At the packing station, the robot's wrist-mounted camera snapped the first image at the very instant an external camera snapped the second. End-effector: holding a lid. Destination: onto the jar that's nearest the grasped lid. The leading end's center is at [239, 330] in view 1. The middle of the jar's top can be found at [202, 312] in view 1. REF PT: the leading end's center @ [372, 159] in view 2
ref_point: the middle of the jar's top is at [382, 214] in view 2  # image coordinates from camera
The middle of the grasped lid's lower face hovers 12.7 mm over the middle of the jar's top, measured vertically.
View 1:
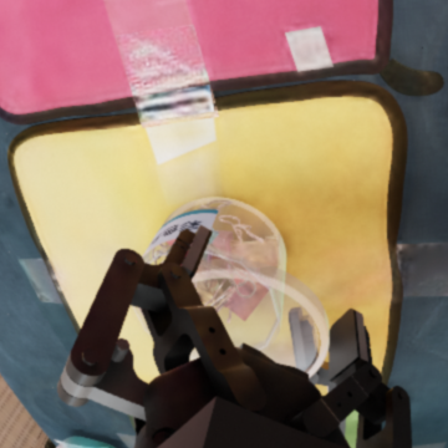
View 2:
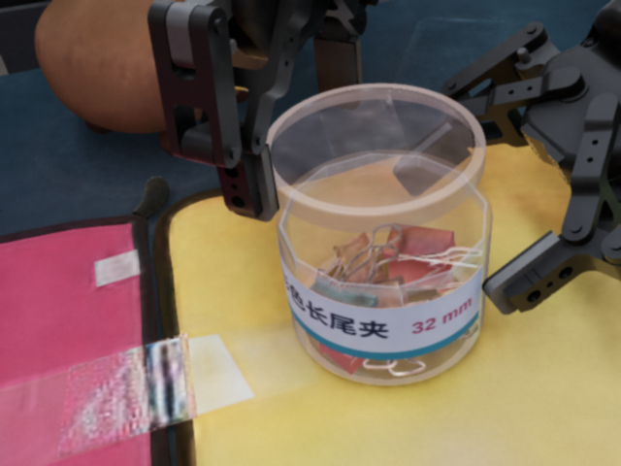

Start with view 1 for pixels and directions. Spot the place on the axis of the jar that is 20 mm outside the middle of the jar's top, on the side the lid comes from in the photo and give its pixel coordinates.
[194, 336]
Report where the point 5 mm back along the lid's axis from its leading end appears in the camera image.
[237, 336]
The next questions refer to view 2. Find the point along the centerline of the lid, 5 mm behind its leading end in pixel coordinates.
[371, 150]
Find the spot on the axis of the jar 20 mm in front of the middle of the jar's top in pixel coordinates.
[381, 177]
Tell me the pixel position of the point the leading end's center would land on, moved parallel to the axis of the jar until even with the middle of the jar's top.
[373, 181]
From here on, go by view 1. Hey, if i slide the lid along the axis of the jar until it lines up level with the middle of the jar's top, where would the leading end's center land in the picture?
[242, 315]
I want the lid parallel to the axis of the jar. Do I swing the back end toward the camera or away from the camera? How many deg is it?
0 degrees
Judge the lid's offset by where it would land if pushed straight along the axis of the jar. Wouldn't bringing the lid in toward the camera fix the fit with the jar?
No
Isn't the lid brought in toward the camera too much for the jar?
Yes
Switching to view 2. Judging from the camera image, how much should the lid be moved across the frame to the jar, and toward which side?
3.4 mm toward the right
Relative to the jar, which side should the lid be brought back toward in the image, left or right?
Right
